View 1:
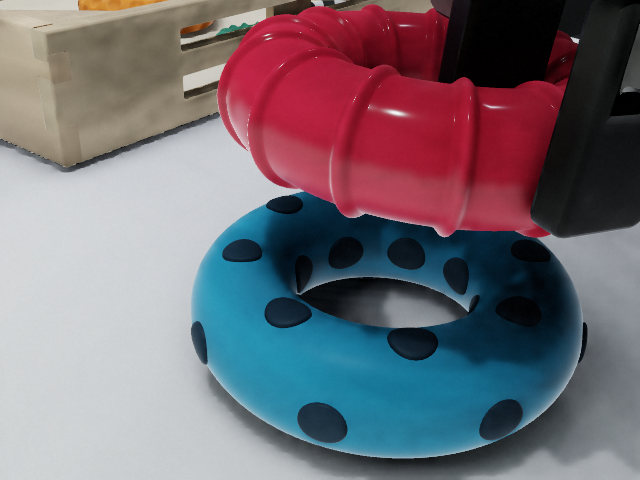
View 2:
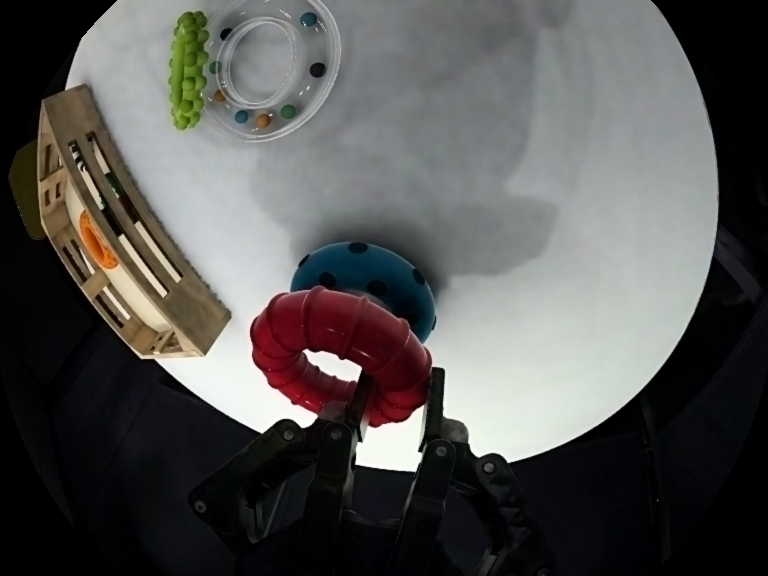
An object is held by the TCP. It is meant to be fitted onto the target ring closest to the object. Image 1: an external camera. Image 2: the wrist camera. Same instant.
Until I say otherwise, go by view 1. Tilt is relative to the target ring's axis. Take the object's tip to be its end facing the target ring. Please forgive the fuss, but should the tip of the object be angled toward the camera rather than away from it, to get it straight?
No
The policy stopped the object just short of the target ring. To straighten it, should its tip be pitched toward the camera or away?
Its tip should be pitched away from the camera.
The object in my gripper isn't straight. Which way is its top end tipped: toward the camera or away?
Away from the camera.
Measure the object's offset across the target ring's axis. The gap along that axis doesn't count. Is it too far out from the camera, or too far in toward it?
Too far out from the camera, 3 mm.
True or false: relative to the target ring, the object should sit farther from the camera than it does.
False
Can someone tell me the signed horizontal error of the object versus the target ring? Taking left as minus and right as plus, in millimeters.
+7 mm
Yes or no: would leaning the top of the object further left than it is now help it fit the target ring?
yes
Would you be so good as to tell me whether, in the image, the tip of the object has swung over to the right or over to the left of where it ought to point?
It has swung 3° over to the left.
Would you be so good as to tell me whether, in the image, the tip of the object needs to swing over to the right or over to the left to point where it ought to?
It needs to swing 3° over to the right.
